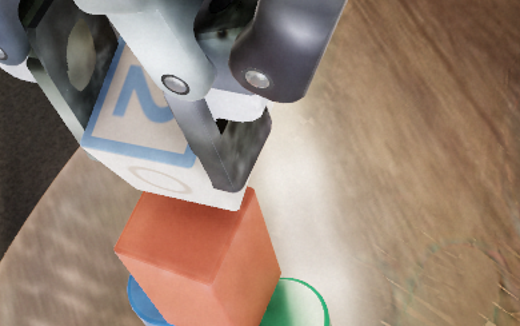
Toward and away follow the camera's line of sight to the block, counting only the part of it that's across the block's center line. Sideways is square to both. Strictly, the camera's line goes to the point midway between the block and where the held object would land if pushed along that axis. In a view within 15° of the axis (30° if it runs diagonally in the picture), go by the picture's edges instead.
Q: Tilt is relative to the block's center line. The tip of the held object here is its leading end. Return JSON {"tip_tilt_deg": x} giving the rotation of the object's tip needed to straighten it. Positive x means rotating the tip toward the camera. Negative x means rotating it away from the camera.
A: {"tip_tilt_deg": 2}
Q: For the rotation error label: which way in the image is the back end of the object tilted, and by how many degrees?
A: Left, 12°
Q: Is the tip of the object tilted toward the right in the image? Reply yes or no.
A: yes
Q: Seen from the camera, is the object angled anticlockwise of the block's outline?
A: Yes
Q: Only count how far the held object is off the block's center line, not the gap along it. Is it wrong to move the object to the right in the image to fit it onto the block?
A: Yes
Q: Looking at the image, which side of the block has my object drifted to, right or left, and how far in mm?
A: Right, 13.0 mm
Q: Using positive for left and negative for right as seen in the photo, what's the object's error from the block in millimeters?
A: -13.0 mm
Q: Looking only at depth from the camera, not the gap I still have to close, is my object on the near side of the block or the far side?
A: It's on the far side.
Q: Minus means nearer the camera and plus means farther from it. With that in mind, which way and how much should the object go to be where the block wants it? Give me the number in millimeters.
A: -9.3 mm
